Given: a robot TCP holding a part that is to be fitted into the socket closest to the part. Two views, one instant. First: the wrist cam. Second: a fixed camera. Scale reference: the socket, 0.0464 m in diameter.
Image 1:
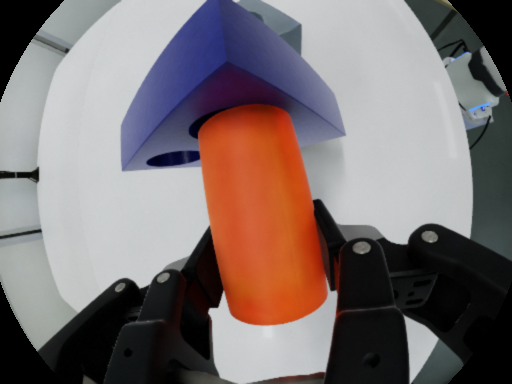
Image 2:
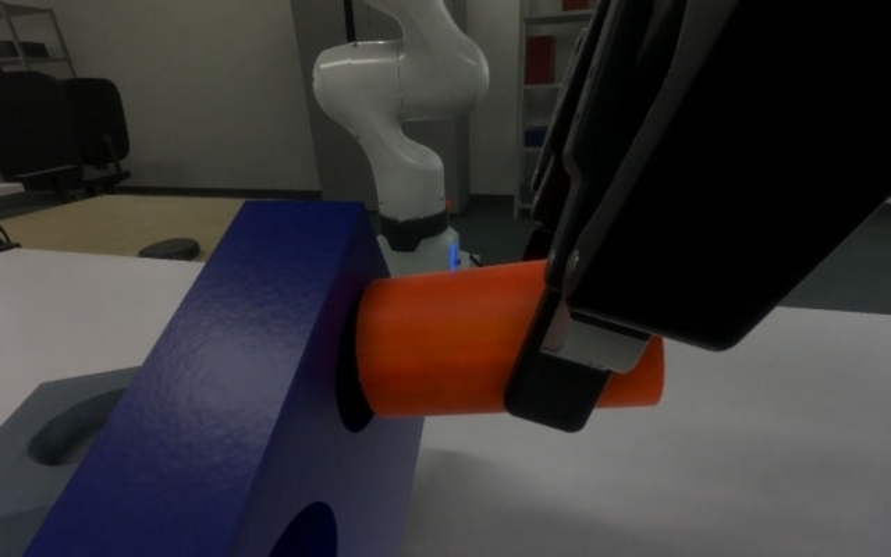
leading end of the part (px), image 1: (245, 131)
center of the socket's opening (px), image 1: (235, 126)
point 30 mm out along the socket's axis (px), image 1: (244, 185)
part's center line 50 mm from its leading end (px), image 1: (266, 236)
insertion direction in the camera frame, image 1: [-0.17, -0.99, -0.01]
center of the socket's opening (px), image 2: (367, 357)
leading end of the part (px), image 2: (383, 346)
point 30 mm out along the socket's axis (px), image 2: (457, 365)
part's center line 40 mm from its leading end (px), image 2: (503, 337)
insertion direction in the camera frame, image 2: [-0.98, -0.05, 0.20]
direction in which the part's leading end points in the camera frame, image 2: [-0.97, 0.11, 0.20]
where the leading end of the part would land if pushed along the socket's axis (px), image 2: (372, 346)
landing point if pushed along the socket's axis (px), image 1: (244, 123)
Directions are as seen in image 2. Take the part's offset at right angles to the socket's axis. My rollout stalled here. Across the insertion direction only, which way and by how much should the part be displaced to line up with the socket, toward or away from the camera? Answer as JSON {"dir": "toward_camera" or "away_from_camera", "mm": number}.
{"dir": "toward_camera", "mm": 3.2}
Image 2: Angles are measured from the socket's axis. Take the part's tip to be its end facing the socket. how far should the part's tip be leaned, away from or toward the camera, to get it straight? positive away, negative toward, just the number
-2°
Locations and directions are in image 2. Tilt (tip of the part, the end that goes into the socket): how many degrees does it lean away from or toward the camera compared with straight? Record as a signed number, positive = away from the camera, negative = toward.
2°
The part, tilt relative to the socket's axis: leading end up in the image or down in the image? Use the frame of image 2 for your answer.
down
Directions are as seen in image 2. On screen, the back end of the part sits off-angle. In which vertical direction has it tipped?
Up
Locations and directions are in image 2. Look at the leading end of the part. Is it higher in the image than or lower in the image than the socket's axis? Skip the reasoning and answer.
higher
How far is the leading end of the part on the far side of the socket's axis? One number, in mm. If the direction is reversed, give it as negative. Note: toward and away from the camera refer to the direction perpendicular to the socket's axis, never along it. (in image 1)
-2.4
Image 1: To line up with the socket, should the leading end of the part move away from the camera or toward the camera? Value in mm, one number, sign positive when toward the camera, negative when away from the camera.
-2.4
